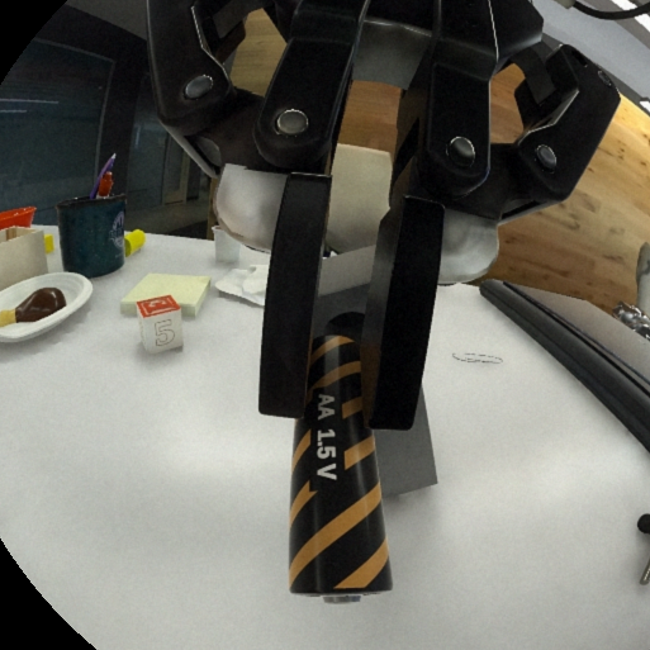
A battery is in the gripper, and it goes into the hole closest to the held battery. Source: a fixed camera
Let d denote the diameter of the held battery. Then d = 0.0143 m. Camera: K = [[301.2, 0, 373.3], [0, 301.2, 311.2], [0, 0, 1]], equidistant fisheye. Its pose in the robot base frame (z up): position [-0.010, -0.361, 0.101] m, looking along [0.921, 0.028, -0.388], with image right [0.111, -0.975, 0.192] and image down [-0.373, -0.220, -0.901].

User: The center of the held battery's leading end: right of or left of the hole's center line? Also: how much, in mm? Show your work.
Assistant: Leading end at (332, 357), hole at (351, 338)
Gap along the axis ≈ 13.5 mm
Pushed straight in, it lands at (331, 329)
Its miss has a component of 18.9 px left
Scale that way ≈ 3.72 px/mm
Offset = 18.9 / 3.72 = 5.1 mm
Final answer: left, 5.1 mm
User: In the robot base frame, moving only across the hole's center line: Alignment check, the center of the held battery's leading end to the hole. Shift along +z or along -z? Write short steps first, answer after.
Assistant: Move right ≈ 5.1 mm, along [0.25, -0.94, 0.24]
Move farther from the camera ≈ 3.6 mm, along [0.06, -0.23, -0.97]
z: 5.1 × 0.24 + 3.6 × -0.97 = -2.3 mm
Final answer: -z
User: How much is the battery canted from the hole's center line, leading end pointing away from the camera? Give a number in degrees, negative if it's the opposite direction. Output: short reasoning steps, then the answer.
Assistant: If it were straight, the battery would be seen about 33° from end-on
It's seen about 44° from end-on
Its tail end leans 44 - 33 = 11° farther from the camera, so its leading end points closer to the camera
Final answer: -11
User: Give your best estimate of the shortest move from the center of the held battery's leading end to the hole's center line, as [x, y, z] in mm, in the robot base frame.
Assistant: [1.5, -5.6, -2.3]
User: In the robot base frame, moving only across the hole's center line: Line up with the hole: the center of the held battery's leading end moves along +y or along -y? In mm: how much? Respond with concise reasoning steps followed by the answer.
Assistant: Move right ≈ 5.1 mm, along [0.25, -0.94, 0.24]
Move farther from the camera ≈ 3.6 mm, along [0.06, -0.23, -0.97]
y: 5.1 × -0.94 + 3.6 × -0.23 = -5.6 mm
Final answer: -y, 5.6 mm
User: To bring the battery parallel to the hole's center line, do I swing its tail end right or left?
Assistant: right
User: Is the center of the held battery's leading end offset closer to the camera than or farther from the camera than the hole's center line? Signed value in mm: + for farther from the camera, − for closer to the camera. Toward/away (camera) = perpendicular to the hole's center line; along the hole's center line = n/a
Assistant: -3.6
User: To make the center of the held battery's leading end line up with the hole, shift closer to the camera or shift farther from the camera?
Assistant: farther
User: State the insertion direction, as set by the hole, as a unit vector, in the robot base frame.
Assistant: [0.97, 0.26, 0.00]
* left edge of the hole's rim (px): (321, 342)
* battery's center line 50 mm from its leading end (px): (342, 603)
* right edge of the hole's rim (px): (380, 335)
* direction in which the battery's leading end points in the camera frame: [-0.10, -0.58, 0.81]
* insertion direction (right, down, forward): [-0.15, -0.42, 0.90]
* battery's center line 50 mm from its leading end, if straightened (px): (356, 597)
